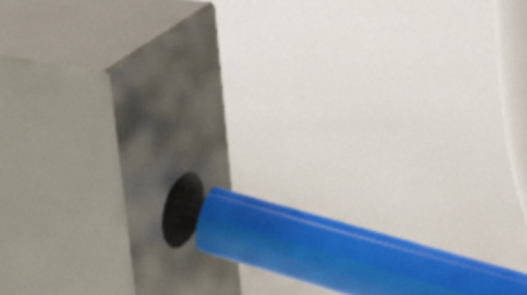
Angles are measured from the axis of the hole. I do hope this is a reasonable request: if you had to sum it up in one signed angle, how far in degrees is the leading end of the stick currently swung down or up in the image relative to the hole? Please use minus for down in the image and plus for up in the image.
+4°
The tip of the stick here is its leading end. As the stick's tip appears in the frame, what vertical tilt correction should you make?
Tip tilted down
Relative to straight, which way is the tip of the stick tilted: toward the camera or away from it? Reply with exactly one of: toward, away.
toward
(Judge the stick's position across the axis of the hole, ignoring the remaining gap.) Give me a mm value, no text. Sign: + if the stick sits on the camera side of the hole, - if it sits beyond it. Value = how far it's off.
-1.8
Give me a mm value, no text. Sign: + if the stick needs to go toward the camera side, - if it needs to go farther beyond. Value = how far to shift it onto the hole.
1.8
